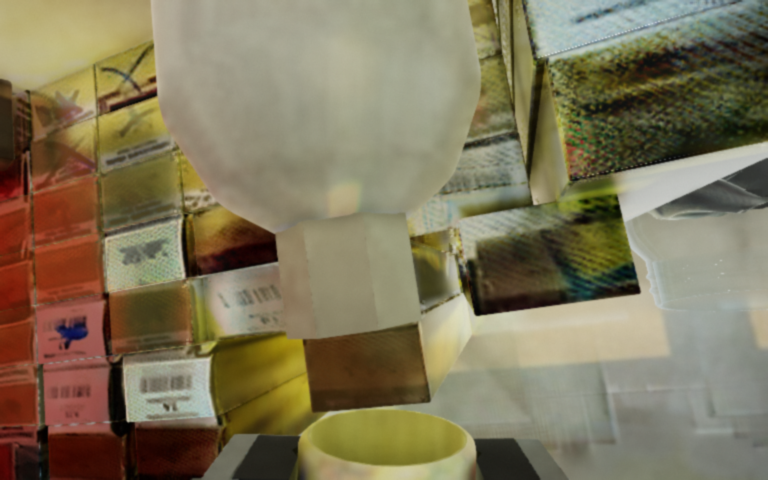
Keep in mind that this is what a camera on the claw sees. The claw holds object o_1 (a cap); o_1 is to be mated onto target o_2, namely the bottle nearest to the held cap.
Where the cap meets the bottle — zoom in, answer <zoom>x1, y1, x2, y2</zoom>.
<zoom>200, 180, 500, 480</zoom>
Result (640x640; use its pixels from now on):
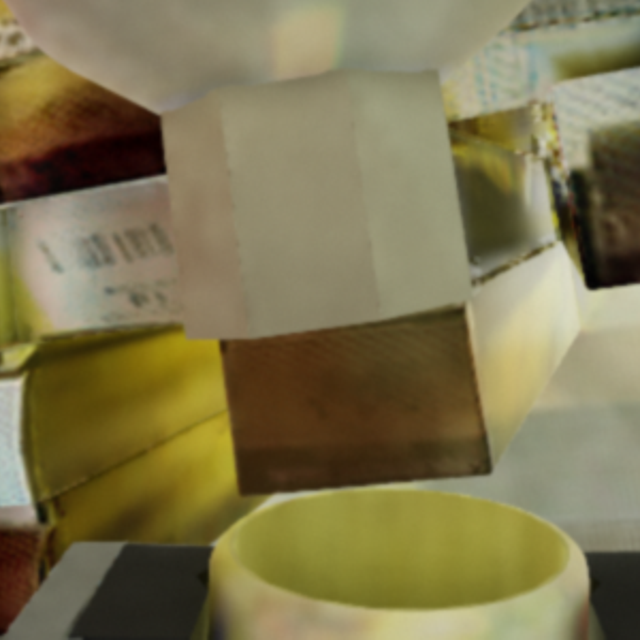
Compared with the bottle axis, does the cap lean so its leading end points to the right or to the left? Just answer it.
Right
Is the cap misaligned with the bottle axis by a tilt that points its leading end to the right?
Yes
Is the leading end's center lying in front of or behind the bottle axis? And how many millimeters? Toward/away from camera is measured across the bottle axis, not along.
Can't tell exactly from this view: somewhere between 5 mm in front and 5 mm behind. A closer look or another angle would help.
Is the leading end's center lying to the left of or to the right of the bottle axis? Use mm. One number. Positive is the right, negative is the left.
3
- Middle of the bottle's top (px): (337, 313)
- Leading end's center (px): (399, 538)
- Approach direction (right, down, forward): [-0.15, -0.98, 0.12]
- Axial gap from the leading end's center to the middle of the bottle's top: 21 mm
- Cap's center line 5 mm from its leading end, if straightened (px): (407, 595)
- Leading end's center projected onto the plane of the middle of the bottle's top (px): (367, 310)
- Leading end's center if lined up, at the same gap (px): (367, 536)
